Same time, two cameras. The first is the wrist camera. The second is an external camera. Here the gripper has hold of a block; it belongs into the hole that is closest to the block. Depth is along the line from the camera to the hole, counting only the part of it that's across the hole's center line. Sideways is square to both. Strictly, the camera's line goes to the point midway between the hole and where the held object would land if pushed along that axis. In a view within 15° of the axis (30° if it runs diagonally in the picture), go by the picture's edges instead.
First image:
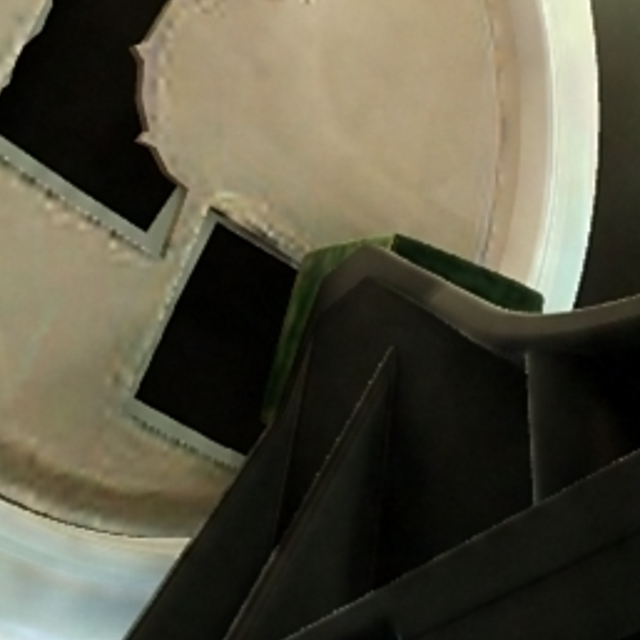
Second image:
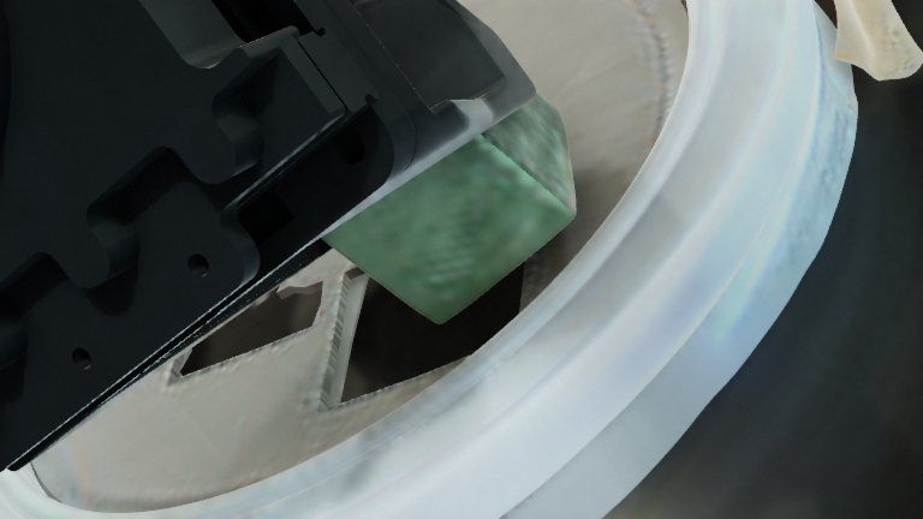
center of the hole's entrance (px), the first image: [255, 354]
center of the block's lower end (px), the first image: [354, 359]
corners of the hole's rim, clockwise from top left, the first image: [210, 204], [366, 304], [298, 495], [120, 415]
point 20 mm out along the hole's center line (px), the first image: [339, 362]
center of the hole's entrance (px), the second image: [426, 301]
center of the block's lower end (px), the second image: [504, 220]
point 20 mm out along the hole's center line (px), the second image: [356, 214]
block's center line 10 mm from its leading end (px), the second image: [459, 183]
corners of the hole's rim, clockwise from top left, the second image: [344, 271], [530, 191], [521, 335], [317, 416]
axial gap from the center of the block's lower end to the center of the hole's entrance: 4.1 mm
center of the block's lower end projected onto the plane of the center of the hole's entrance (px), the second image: [517, 238]
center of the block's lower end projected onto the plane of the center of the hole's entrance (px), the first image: [338, 358]
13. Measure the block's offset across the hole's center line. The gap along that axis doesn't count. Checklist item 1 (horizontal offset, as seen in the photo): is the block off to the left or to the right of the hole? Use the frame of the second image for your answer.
Right
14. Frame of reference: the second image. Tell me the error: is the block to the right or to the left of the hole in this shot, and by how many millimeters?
To the right, 17.6 millimeters
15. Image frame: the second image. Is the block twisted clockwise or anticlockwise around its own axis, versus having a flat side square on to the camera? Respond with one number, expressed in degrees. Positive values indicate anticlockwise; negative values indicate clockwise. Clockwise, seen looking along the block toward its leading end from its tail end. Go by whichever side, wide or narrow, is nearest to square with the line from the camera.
-24
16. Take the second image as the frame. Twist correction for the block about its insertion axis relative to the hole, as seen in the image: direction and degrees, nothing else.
clockwise 7°
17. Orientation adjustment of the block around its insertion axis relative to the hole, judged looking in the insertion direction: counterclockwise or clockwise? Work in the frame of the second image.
clockwise
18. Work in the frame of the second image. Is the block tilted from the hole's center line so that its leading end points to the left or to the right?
right
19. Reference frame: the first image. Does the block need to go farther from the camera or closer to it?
Closer to the camera, by 17.7 mm.
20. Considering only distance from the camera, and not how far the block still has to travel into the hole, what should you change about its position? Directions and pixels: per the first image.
Move it closer to the camera
